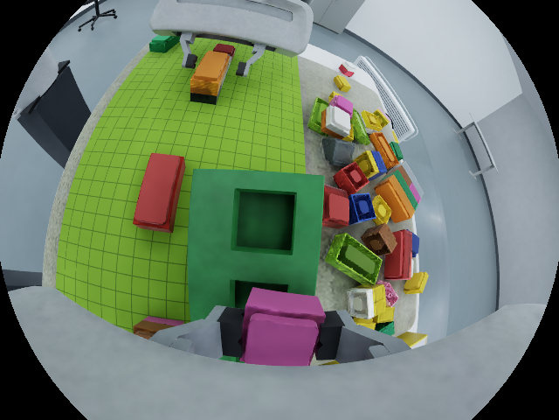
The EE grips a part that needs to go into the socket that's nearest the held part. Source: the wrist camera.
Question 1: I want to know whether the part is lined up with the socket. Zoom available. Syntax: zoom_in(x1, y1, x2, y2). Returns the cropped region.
zoom_in(180, 230, 370, 420)
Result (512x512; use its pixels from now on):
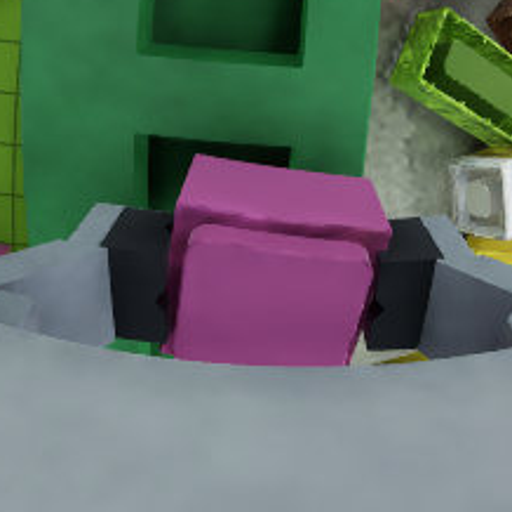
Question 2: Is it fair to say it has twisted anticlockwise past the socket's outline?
No
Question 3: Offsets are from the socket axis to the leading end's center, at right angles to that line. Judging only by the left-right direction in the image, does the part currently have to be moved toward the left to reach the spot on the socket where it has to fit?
Yes
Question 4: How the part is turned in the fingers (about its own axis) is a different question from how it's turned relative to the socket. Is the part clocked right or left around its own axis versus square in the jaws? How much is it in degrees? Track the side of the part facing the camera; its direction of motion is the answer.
right, 6.9°
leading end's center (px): [269, 241]
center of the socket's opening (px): [210, 213]
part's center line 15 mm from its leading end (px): [268, 288]
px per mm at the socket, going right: 4.9
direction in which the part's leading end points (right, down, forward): [0.01, 0.00, 1.00]
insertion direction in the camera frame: [0.00, 0.03, 1.00]
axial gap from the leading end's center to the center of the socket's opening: 11.0 mm
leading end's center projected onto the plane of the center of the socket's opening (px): [269, 215]
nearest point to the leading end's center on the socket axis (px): [205, 239]
